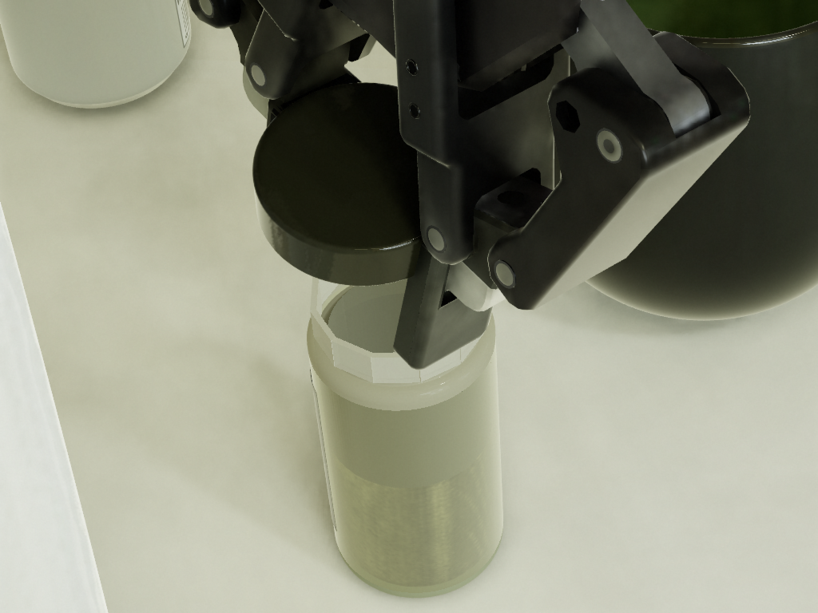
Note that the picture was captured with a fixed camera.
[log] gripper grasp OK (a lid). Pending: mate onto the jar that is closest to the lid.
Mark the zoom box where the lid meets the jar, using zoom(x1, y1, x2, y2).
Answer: zoom(140, 30, 540, 430)
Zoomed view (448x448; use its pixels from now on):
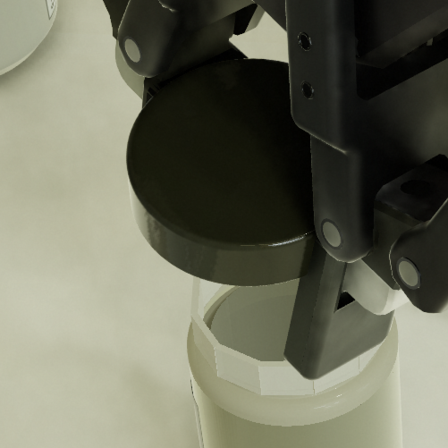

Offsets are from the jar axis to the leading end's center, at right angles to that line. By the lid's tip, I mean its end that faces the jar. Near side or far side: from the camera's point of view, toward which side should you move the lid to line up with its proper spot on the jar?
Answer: Far side

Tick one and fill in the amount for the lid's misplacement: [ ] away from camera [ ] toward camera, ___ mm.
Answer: Toward camera, 3.2 mm

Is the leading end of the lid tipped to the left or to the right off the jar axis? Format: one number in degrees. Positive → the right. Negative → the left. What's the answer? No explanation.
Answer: -2

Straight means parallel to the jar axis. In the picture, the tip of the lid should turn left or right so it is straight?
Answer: right

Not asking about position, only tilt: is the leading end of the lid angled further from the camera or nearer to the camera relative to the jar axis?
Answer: Further

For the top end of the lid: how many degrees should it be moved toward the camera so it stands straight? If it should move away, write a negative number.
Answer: -7°

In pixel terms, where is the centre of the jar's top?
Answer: (287, 293)

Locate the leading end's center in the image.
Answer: (251, 189)

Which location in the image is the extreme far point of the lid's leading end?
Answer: (243, 98)

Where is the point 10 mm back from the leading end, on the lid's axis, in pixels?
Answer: (249, 154)

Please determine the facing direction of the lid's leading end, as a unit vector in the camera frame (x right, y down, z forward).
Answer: [0.01, 0.58, 0.81]

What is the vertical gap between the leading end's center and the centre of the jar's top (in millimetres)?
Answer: 32.4 mm

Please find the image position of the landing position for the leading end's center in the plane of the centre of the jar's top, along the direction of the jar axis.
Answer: (263, 307)
